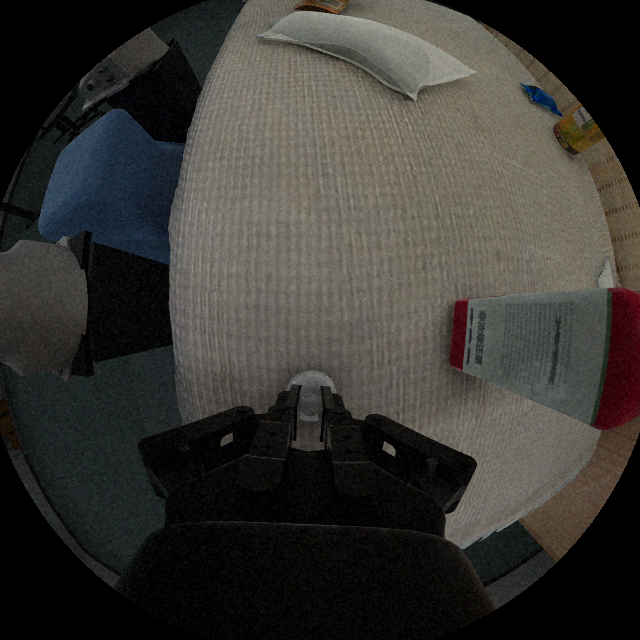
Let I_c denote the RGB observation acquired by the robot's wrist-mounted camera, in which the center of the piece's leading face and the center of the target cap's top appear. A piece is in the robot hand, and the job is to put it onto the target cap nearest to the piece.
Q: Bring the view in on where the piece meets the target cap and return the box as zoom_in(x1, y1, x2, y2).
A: zoom_in(260, 350, 360, 450)
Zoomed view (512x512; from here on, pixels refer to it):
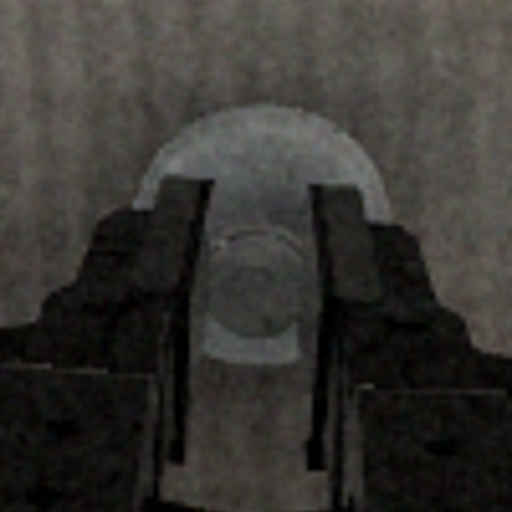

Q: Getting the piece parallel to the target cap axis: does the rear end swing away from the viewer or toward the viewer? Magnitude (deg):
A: 9° toward

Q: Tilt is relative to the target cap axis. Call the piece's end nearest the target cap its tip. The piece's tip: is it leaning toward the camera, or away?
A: toward

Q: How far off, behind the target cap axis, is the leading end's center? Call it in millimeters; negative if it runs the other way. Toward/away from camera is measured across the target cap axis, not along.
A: -0.1
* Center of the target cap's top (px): (259,253)
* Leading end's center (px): (257,264)
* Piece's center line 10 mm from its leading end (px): (255,302)
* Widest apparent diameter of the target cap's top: 261 px
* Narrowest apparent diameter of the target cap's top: 237 px
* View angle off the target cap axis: 21°
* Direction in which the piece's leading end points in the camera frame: [0.00, -0.19, 0.98]
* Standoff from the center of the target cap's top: 4.4 mm
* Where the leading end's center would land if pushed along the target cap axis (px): (258,252)
